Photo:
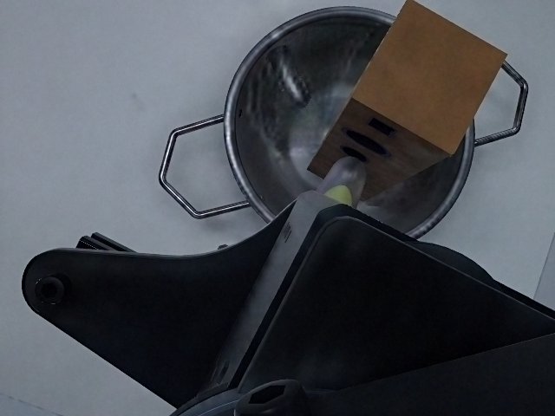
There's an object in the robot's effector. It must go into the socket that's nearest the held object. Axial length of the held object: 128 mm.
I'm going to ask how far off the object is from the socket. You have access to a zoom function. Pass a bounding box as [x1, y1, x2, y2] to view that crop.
[310, 120, 410, 220]
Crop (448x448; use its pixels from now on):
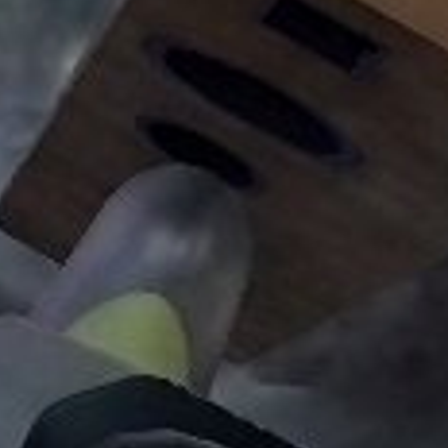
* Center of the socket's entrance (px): (253, 101)
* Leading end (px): (213, 170)
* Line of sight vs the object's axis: 81 deg
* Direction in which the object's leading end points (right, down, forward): [0.47, -0.88, 0.01]
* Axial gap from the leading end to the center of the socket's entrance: 4.9 mm
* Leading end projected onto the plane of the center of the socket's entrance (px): (247, 109)
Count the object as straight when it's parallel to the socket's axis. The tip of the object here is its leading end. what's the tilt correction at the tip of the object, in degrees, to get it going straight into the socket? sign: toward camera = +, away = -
-6°
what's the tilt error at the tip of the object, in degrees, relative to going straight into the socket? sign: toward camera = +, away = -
+6°
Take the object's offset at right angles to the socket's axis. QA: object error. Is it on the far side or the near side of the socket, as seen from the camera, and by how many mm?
Far side, 2.1 mm
